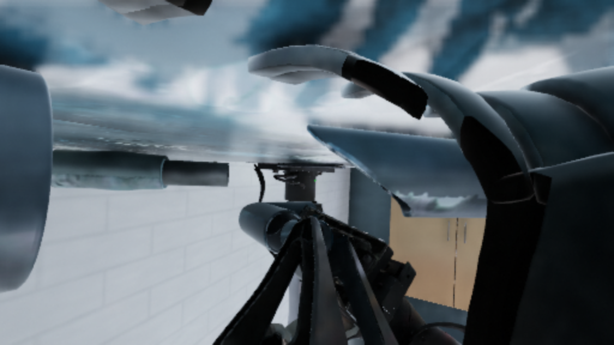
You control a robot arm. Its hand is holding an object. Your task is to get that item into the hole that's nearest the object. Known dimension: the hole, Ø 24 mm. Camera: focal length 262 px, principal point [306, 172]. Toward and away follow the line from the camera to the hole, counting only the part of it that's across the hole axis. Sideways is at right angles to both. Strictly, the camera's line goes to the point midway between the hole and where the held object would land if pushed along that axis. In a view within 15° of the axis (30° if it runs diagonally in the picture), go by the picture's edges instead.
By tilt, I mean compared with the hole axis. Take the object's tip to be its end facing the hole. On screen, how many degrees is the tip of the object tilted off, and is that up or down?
11°, down
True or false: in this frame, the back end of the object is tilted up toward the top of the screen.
True
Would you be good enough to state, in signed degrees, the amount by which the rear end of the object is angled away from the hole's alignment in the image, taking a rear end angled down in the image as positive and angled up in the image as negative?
-11°
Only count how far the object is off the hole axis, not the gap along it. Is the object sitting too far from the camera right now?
Yes
